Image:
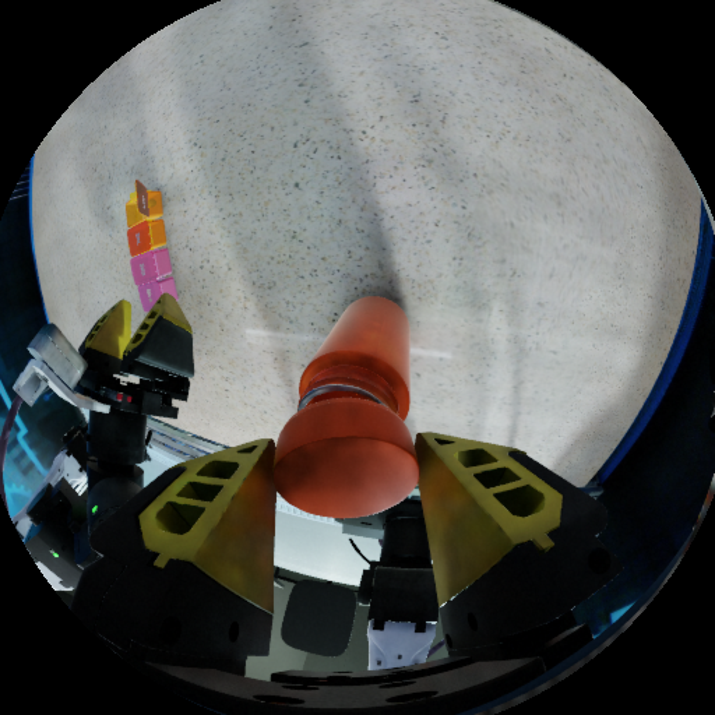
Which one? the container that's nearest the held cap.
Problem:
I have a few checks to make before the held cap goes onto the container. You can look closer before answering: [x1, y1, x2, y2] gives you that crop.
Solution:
[270, 310, 490, 530]
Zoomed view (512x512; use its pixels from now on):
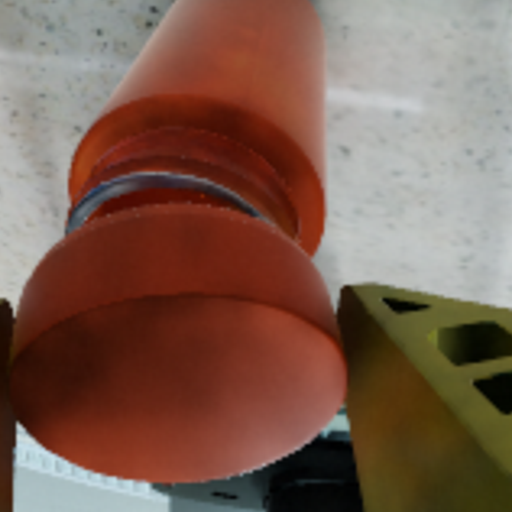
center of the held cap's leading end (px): [174, 320]
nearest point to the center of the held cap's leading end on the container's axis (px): [162, 309]
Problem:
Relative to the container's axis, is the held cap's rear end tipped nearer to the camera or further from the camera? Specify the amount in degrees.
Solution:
nearer, 4°
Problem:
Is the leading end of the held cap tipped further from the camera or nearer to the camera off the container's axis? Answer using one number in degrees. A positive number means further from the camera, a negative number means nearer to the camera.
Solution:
+4
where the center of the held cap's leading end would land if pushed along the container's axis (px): [184, 283]
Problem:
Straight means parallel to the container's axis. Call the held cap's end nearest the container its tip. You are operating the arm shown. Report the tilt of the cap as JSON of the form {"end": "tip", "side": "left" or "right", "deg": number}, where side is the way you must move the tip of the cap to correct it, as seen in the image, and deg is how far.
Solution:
{"end": "tip", "side": "right", "deg": 14}
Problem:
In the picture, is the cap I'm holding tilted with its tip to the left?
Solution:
Yes
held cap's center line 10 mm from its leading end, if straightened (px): [160, 366]
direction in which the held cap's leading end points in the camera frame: [-0.08, -0.48, 0.88]
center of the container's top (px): [173, 273]
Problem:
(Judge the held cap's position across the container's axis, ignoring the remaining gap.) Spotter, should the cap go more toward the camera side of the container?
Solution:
Yes
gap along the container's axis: 9 mm
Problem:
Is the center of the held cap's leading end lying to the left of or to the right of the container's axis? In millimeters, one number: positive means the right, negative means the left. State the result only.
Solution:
+2
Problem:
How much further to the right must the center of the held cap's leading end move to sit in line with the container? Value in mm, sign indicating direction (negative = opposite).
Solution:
-2
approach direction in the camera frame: [0.18, -0.47, 0.86]
